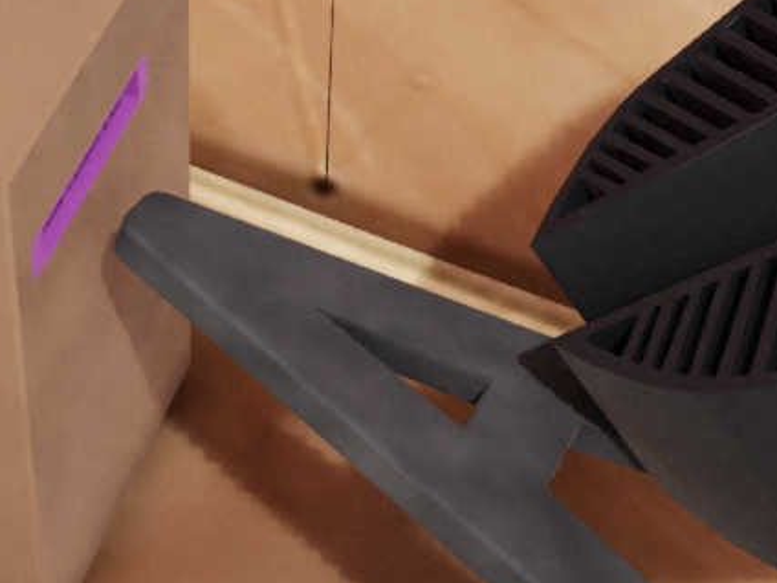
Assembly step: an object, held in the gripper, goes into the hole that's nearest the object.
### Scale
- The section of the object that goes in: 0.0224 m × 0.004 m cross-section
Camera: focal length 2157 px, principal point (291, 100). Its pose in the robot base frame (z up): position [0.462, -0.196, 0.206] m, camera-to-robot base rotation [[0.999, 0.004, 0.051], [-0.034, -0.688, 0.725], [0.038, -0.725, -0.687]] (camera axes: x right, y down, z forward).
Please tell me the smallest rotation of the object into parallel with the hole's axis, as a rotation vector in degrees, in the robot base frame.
[-4, -11, 8]

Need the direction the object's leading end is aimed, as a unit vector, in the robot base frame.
[-0.85, 0.48, 0.20]

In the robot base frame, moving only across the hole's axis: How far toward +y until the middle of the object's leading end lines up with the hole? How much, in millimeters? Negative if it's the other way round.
1.1

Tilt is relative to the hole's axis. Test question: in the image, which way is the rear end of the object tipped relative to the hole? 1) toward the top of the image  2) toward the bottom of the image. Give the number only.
2

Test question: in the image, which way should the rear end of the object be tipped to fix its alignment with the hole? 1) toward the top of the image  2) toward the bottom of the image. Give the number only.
1

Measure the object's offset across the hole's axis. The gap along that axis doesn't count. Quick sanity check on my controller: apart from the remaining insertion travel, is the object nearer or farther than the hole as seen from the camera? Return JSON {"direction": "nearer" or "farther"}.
{"direction": "farther"}

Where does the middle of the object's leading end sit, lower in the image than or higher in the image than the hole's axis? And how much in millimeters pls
lower, 3.9 mm

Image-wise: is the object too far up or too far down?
Too far down

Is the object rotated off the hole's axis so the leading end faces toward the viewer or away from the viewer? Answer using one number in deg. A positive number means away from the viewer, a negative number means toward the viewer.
-4

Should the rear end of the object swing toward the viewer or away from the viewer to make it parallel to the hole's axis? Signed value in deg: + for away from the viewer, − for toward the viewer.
-4

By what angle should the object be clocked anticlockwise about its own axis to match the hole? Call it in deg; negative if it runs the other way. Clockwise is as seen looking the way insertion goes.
15

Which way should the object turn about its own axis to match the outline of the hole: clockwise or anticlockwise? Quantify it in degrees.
anticlockwise, 15°
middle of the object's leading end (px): (129, 217)
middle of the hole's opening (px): (91, 163)
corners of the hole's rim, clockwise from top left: (137, 66), (138, 100), (42, 265), (40, 231)
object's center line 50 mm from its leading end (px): (591, 487)
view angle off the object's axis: 78°
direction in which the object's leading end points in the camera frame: [-0.86, -0.49, 0.17]
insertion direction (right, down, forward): [-0.94, -0.26, 0.22]
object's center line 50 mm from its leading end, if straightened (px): (642, 365)
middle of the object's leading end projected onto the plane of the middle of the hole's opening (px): (87, 205)
